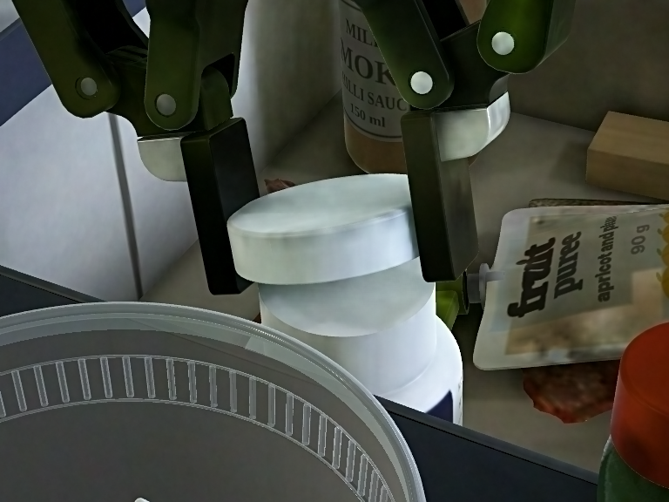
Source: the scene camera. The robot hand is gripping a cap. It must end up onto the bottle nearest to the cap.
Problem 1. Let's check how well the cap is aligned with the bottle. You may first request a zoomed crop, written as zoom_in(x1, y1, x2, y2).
zoom_in(110, 40, 470, 400)
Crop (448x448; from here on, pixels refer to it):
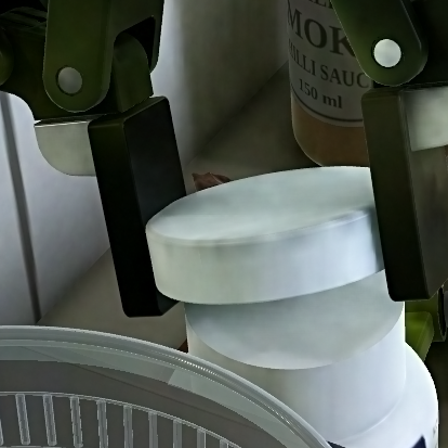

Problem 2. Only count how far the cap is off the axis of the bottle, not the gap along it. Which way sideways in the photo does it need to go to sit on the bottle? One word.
right

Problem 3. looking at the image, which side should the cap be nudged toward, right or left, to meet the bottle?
right

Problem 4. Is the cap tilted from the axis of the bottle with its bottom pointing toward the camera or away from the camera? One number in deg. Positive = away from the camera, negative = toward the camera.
-22

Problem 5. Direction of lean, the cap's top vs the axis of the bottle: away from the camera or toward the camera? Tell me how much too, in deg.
Away, 22 degrees

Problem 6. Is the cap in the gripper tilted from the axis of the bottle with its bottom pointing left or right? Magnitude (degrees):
Right, 7 degrees

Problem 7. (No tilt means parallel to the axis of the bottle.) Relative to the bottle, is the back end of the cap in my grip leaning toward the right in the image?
No

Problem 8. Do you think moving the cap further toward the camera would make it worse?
Yes

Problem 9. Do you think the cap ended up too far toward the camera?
Yes
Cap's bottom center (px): (284,262)
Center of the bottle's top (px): (294,297)
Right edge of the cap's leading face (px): (412,241)
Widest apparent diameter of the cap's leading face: 259 px
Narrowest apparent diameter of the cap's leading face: 69 px
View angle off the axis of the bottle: 52 degrees
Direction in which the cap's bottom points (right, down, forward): [0.17, 0.95, 0.27]
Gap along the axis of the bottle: 11 mm
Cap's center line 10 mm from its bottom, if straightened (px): (281,217)
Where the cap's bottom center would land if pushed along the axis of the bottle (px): (286,312)
